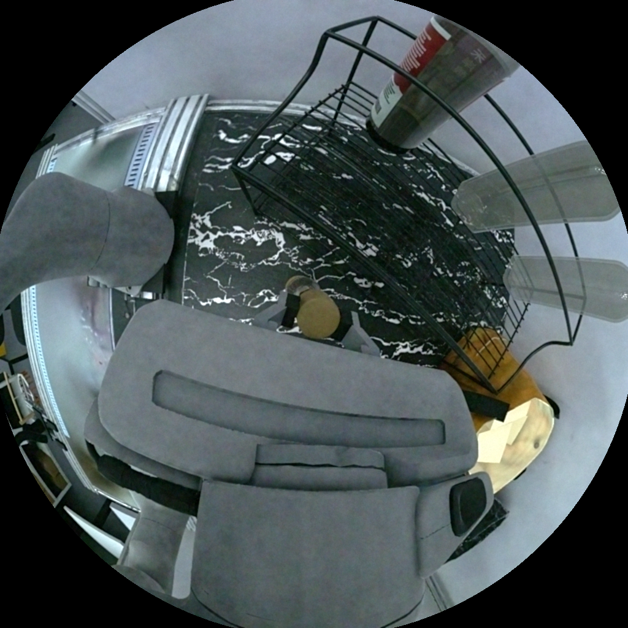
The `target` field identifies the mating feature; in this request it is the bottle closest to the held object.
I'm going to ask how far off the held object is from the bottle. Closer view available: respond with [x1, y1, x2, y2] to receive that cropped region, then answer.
[270, 250, 370, 350]
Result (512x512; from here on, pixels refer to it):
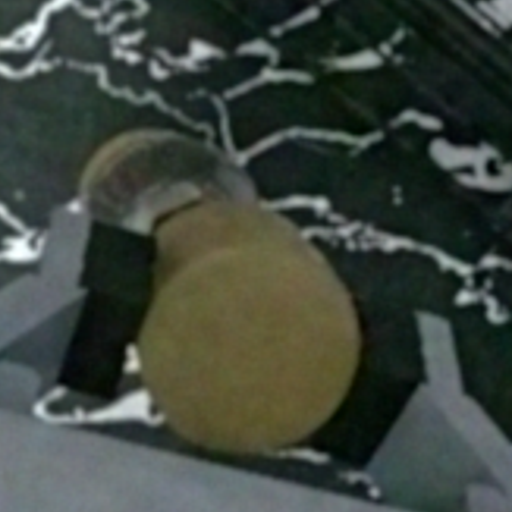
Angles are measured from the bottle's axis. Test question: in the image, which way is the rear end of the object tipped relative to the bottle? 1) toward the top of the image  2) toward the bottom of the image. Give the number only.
2
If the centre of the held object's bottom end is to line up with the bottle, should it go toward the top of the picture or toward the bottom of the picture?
up
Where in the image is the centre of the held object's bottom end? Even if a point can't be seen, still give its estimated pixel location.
x=225, y=296
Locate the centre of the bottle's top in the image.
x=197, y=259
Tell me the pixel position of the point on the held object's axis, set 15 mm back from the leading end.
x=239, y=326
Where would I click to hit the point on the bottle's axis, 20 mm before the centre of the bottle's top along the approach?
x=209, y=275
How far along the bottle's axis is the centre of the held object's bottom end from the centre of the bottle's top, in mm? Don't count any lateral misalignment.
Unclear from nearly end-on: roughly 21 to 42 mm. A side view would help.
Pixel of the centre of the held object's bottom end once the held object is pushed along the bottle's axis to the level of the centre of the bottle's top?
x=207, y=272
